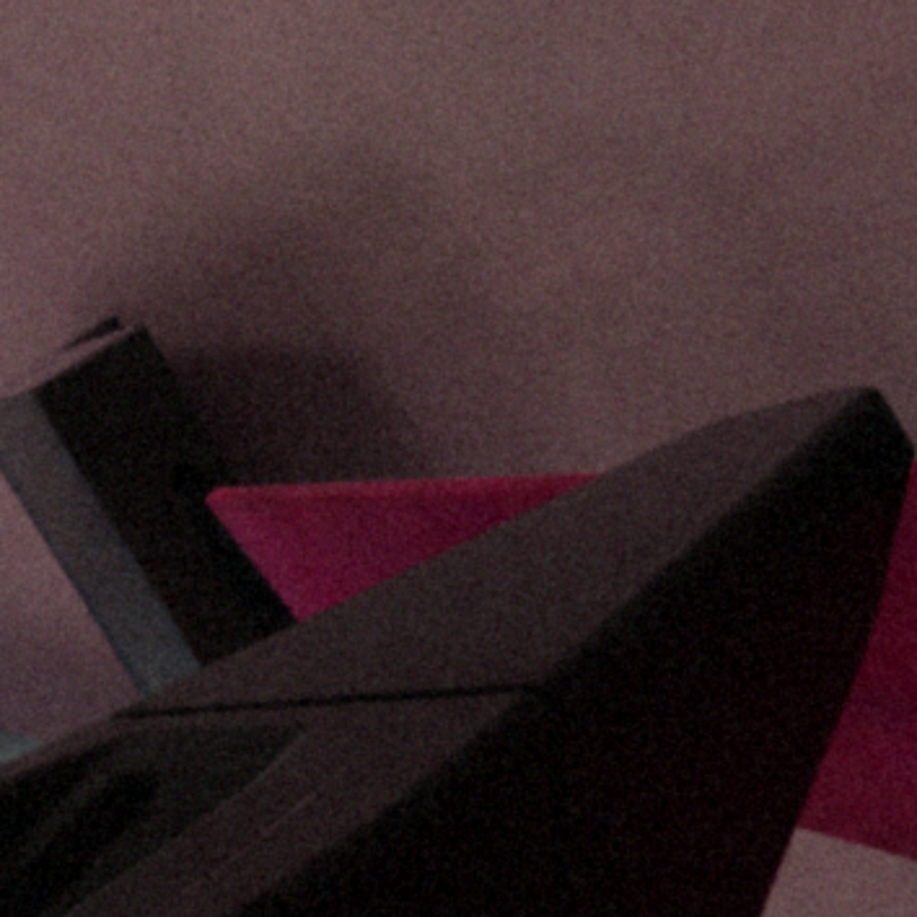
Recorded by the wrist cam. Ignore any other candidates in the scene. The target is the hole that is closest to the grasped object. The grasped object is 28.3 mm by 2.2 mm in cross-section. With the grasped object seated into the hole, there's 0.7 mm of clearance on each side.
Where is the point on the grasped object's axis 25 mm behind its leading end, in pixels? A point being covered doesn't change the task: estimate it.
(399, 614)

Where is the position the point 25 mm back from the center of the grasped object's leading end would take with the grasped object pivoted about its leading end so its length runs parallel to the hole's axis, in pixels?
(397, 618)

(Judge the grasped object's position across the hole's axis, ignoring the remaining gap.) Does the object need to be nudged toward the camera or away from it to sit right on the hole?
Away from it

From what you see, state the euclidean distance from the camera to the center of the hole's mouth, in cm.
18.4 cm

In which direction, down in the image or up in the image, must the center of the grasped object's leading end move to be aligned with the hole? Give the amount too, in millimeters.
1.8 mm up

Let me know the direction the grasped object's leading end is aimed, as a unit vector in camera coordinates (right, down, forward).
[-0.39, -0.01, 0.92]

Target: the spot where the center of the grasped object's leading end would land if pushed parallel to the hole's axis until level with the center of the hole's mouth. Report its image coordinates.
(216, 586)

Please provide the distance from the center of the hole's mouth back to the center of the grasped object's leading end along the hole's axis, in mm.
24.4

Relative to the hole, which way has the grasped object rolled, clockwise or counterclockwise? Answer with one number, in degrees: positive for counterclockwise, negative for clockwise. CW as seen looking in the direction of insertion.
8

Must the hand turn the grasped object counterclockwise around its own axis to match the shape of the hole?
no

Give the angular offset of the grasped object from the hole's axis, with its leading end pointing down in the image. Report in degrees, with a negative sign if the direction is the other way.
1

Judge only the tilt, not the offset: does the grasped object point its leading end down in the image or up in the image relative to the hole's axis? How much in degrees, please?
1 degree down

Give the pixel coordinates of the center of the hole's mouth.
(243, 574)

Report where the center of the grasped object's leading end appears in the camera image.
(293, 599)

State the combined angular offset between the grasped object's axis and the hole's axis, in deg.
1
